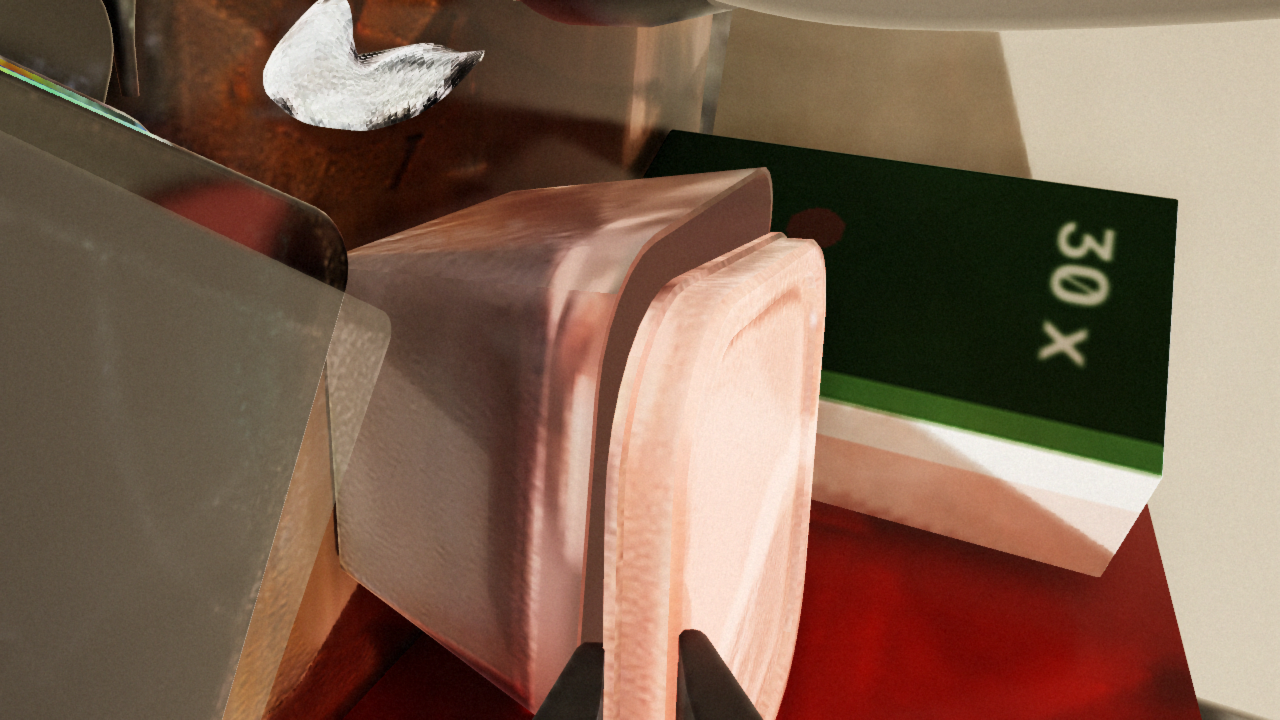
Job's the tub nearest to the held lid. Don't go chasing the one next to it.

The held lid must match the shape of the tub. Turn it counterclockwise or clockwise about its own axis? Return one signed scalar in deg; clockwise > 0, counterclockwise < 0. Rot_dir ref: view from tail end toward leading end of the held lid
-7
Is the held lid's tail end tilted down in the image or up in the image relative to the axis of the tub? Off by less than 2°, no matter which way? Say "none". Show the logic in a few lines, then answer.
Leading end at (717, 543)
10 mm back along its center line: (772, 553)
If it were straight, that would be at (771, 559)
The difference has a component of 6.3 px up in the image
At about 5.75 px/mm, that's 6.3 / 5.75 = 1.1 mm
Its tail end leans asin(1.1 / 10) = 6° that way, so its leading end points down in the image
So: up
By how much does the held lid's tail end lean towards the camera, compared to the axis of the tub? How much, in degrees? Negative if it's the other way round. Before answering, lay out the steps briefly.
Leading end at (717, 543)
10 mm back along its center line: (772, 553)
If it were straight, that would be at (771, 559)
The difference has a component of 0.3 px closer to the camera
At about 0.73 px/mm, that's 0.3 / 0.73 = 0.4 mm
Its tail end leans asin(0.4 / 10) = 2° that way, so its leading end points farther from the camera
So: +2
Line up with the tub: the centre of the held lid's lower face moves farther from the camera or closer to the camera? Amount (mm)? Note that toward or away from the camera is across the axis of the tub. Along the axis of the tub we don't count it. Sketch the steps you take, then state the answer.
Leading end at (717, 543), tub at (688, 432)
Gap along the axis ≈ 14.0 mm
Pushed straight on, it lands at (645, 521)
Its miss has a component of 18.2 px closer to the camera
Scale that way ≈ 1.28 px/mm
Offset = 18.2 / 1.28 = 14.2 mm
So: farther, 14.2 mm
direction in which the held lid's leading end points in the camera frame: [-0.94, -0.11, 0.33]
